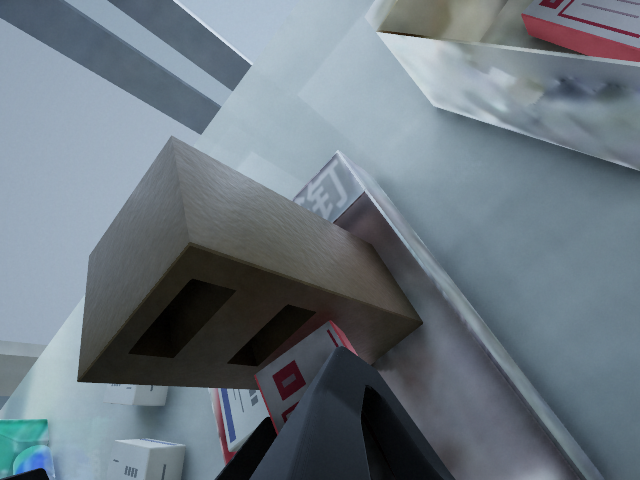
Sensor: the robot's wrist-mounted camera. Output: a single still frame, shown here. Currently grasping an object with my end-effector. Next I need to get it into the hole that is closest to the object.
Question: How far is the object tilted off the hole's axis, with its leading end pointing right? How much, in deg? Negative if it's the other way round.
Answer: -6
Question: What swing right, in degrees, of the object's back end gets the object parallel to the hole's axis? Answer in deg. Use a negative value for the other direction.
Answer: -6
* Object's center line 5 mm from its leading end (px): (306, 365)
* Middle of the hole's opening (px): (271, 337)
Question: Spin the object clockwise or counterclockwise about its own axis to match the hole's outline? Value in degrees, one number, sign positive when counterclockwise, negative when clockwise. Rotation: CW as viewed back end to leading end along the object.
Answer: 20
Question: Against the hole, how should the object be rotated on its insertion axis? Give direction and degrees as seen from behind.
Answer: Anticlockwise 20°
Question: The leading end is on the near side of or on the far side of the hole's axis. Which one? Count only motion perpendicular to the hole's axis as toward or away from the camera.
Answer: Far side
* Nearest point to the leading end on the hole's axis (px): (274, 349)
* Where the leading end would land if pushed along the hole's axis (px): (295, 341)
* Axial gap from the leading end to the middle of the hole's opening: 4.2 mm
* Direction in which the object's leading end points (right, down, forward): [-0.45, -0.63, 0.63]
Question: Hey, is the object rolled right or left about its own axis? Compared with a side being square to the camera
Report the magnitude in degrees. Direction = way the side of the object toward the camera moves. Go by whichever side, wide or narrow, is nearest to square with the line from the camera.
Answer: Left, 15°
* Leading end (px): (299, 352)
